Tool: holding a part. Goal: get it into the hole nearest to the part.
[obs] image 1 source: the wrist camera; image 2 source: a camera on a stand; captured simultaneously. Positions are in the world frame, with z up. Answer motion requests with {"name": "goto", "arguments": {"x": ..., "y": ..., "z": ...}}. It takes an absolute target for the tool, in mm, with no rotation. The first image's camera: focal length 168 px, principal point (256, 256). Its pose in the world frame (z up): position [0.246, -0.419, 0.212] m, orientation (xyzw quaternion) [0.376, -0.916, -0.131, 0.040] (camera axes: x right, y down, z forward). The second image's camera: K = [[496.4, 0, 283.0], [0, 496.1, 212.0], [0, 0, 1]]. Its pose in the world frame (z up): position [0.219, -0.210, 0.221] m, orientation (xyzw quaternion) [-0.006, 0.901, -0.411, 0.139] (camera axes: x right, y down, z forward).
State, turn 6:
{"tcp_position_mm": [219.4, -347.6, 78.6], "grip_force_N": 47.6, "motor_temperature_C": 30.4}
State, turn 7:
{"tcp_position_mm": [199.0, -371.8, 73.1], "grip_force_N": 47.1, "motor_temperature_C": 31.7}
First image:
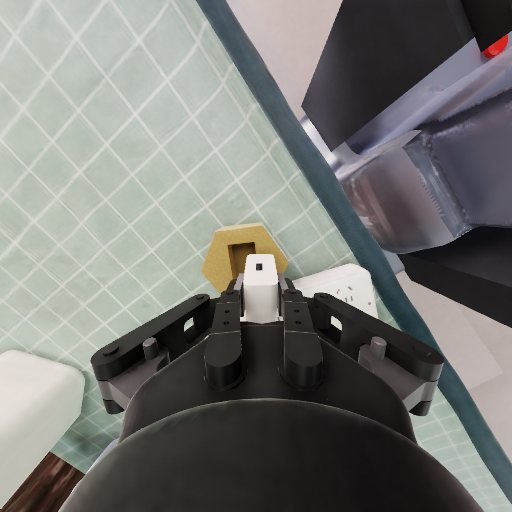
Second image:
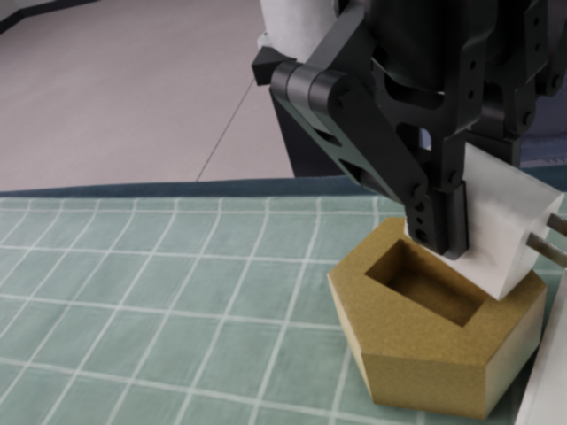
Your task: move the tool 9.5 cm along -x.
{"name": "goto", "arguments": {"x": 104.0, "y": -371.8, "z": 73.1}}
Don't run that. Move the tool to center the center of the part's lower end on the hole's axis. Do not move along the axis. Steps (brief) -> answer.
Now at [199.0, -371.8, 73.1]
Move by [17.0, 7.6, 0.0]
x: 199.0 + 17.0 = 216.0
y: -371.8 + 7.6 = -364.2
z: 73.1 + 0.0 = 73.1
Final answer: {"name": "goto", "arguments": {"x": 216.0, "y": -364.2, "z": 73.1}}
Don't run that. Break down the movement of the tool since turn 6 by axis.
[-20.4, -24.2, -5.5]
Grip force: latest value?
47.1 N
